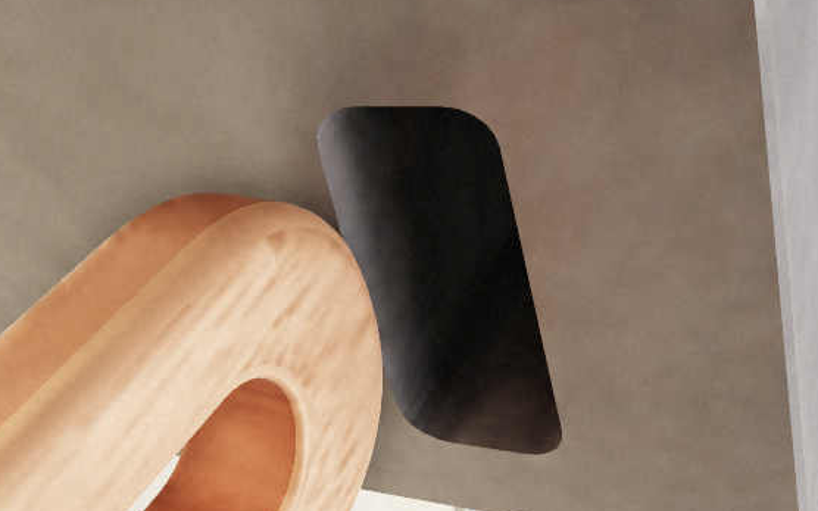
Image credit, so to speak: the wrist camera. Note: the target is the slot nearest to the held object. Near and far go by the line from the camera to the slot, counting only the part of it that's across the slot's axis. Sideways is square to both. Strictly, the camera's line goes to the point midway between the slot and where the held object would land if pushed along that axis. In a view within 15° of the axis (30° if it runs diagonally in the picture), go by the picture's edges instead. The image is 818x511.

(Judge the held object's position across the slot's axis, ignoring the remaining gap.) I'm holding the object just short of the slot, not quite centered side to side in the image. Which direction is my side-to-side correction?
Rightward.
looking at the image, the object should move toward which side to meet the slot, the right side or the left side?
the right side
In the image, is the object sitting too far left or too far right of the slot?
Left
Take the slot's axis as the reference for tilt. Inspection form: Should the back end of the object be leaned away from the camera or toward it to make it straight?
The back end should be leaned 4° toward the camera.
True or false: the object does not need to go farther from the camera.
True
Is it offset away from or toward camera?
Away
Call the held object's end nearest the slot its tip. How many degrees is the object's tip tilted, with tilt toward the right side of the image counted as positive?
4°
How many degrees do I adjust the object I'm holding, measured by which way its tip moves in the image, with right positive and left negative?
-4°
